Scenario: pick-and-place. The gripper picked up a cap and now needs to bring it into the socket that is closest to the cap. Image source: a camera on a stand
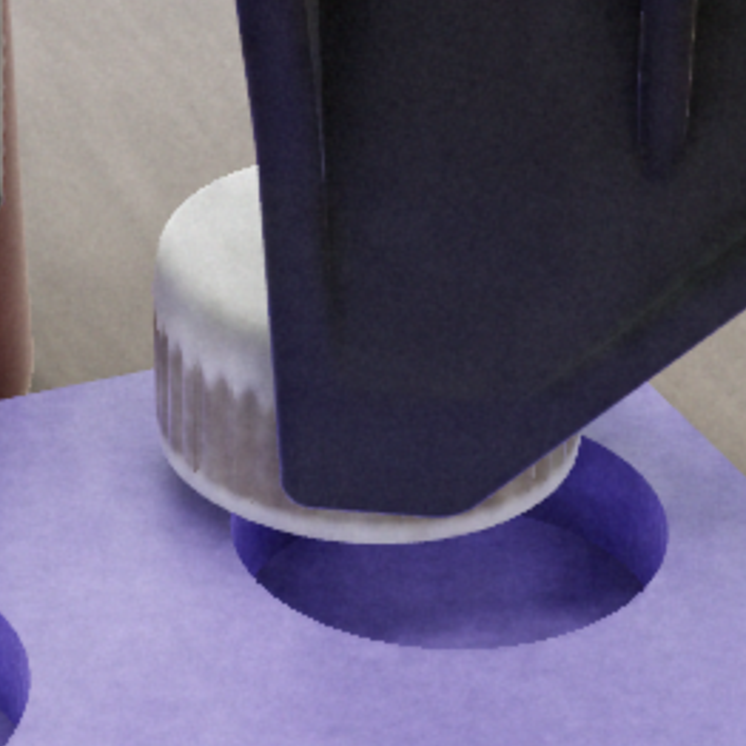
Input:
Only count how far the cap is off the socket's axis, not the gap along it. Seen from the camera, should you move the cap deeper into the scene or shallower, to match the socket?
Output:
Shallower

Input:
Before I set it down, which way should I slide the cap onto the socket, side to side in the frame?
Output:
Right

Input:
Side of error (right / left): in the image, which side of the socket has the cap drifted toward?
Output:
Left

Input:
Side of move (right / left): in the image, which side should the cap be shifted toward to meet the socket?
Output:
Right
